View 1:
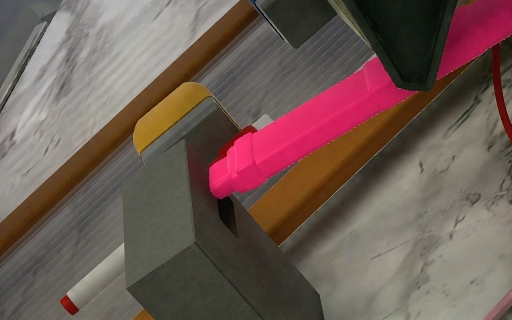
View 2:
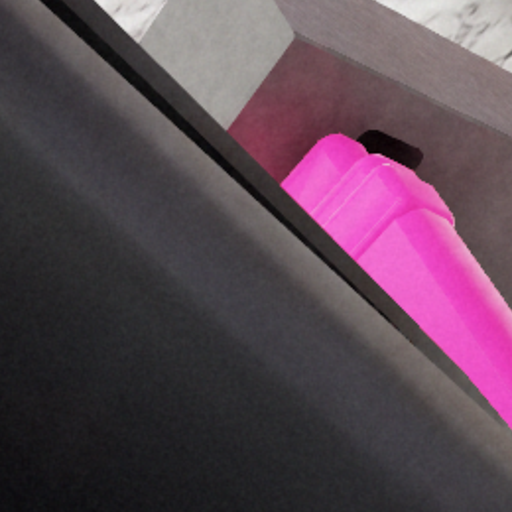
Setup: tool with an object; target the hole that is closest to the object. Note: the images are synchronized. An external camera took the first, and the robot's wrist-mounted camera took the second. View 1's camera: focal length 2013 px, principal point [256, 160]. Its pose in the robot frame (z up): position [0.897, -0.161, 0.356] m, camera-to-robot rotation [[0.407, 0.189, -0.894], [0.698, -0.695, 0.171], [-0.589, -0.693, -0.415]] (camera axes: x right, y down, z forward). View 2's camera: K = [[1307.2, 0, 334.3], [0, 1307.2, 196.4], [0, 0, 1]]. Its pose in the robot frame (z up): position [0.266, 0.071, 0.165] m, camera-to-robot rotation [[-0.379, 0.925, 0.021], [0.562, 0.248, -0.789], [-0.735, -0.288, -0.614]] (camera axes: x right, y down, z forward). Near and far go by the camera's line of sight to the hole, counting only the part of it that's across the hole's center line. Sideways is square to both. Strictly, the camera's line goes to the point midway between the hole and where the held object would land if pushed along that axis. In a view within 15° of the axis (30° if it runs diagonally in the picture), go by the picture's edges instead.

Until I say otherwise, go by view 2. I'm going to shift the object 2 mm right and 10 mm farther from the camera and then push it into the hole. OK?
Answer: Not yet. Tilt the object's back end 4° closer to the camera, pivoting on its leading end. Turn it 5° counterclockwise, as seen from its back end. Then make that move, and guide it straight in.
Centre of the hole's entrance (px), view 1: [226, 209]
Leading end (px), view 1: [212, 184]
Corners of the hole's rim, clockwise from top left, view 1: [214, 180], [233, 201], [238, 240], [219, 218]
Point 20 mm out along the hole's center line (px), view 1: [272, 178]
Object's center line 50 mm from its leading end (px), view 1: [334, 111]
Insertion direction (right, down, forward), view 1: [-0.80, 0.55, 0.22]
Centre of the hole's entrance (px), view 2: [335, 219]
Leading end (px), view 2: [296, 184]
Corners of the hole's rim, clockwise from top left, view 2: [367, 125], [428, 153], [306, 304], [243, 284]
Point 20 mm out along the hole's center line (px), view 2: [394, 324]
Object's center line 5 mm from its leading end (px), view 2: [312, 210]
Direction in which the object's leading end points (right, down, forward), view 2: [-0.40, -0.63, 0.66]
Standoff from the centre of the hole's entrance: 1 mm
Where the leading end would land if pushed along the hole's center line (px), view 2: [294, 179]
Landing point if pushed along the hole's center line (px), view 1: [209, 186]
